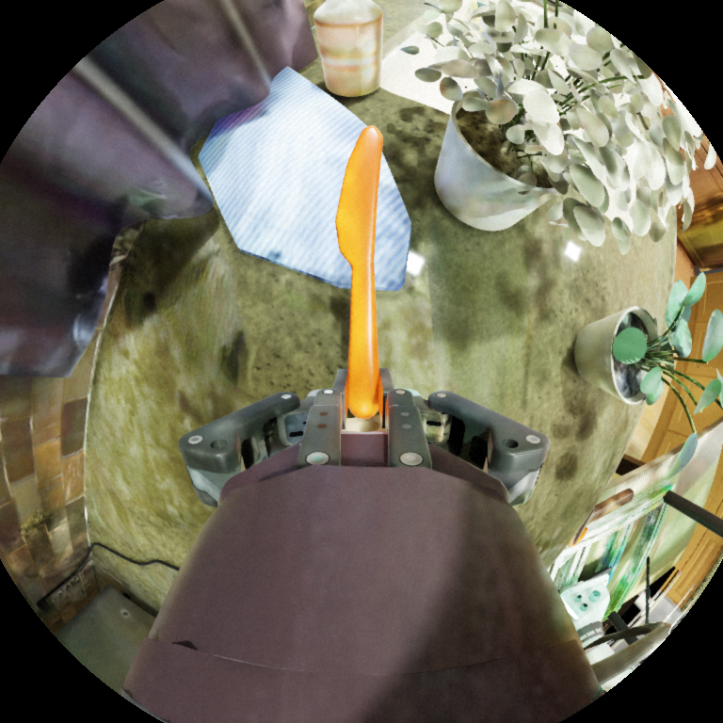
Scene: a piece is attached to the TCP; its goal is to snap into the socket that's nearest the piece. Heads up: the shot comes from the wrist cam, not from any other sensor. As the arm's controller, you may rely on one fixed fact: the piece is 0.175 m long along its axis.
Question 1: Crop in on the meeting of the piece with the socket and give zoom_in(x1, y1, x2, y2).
zoom_in(250, 290, 440, 480)
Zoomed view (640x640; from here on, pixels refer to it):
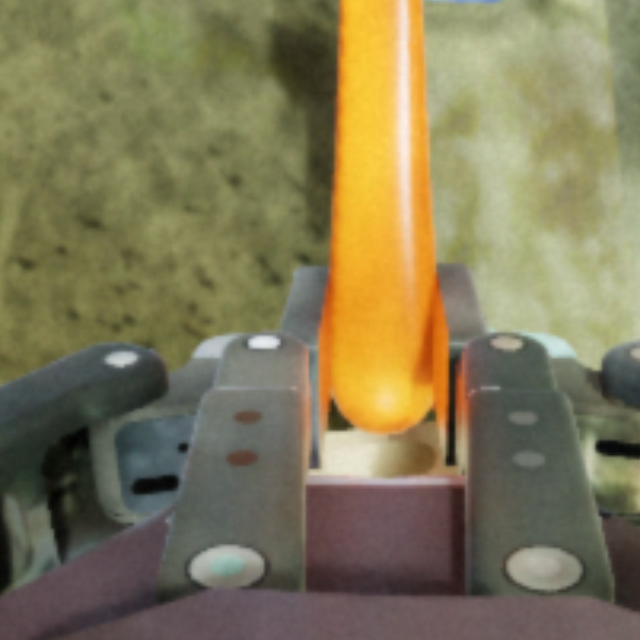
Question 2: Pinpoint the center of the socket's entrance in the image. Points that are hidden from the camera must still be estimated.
(377, 462)
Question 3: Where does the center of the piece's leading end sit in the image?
(385, 430)
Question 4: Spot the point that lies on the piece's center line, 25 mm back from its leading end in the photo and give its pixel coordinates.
(381, 317)
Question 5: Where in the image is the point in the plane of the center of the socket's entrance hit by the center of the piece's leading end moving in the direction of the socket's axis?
(386, 439)
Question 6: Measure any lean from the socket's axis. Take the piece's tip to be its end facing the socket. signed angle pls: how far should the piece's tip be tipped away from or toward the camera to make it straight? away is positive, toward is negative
-2°
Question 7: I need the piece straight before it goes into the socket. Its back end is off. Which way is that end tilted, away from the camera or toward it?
Toward the camera.
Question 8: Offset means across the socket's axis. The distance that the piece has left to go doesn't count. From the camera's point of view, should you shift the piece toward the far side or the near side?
The near side
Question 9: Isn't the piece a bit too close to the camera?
No
